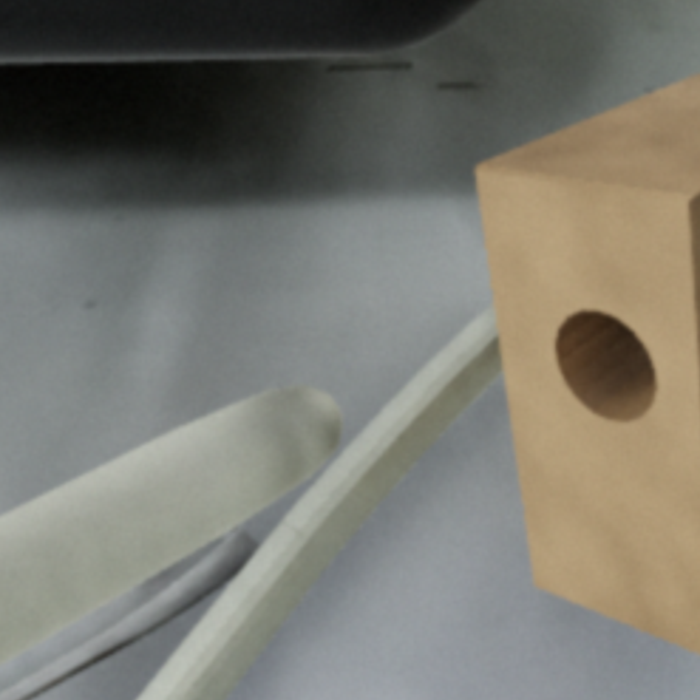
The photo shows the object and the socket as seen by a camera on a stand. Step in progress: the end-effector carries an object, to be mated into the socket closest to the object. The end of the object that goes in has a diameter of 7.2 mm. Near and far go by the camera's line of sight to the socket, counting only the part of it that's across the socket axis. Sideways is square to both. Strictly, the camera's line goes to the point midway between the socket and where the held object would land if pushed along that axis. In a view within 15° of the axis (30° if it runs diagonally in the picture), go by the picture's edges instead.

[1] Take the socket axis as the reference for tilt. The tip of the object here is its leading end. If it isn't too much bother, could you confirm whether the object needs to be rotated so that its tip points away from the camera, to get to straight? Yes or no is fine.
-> Yes
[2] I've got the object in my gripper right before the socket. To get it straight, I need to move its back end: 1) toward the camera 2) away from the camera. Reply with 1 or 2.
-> 1
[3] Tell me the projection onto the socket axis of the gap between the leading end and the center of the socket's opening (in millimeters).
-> 21.2 mm
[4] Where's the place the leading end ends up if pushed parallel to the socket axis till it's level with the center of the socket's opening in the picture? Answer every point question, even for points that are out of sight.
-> (531, 290)
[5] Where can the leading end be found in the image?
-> (330, 410)
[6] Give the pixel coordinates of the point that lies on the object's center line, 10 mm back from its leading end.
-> (185, 489)
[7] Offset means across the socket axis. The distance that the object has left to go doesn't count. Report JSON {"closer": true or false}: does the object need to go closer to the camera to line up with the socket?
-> {"closer": true}
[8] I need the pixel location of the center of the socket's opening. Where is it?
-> (604, 366)
